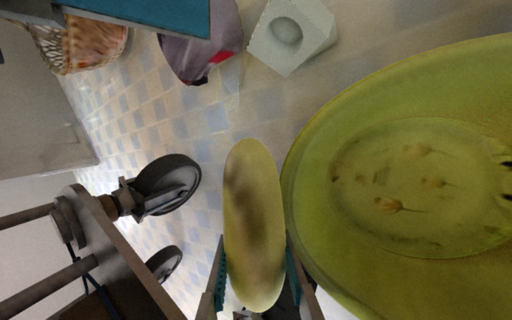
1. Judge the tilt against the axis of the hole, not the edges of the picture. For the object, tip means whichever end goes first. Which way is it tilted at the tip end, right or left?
left
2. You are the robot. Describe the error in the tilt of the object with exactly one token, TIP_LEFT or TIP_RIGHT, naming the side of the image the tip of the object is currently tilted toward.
TIP_LEFT
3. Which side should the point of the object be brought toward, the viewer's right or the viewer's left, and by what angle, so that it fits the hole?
The viewer's right, 22°
